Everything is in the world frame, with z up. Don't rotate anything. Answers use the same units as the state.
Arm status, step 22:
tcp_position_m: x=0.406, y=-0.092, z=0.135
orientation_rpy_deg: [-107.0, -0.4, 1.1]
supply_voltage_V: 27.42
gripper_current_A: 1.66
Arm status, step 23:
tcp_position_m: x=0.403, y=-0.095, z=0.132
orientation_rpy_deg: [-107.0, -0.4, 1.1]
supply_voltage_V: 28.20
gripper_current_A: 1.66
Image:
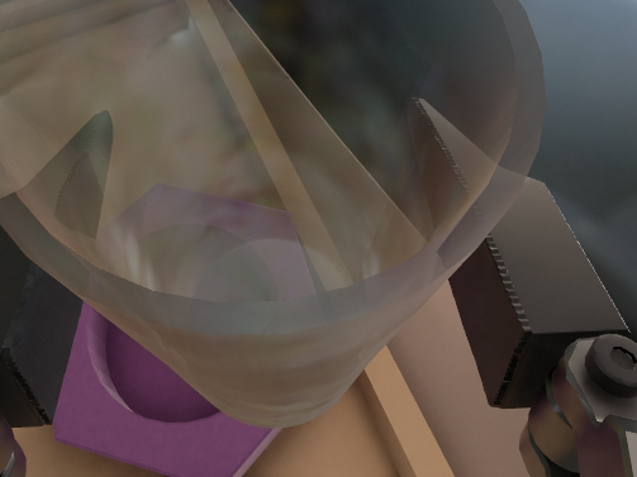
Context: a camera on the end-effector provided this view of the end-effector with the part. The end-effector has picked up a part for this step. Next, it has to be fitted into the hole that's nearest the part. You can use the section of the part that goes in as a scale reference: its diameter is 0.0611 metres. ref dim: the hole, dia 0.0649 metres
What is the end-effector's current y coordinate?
-0.095
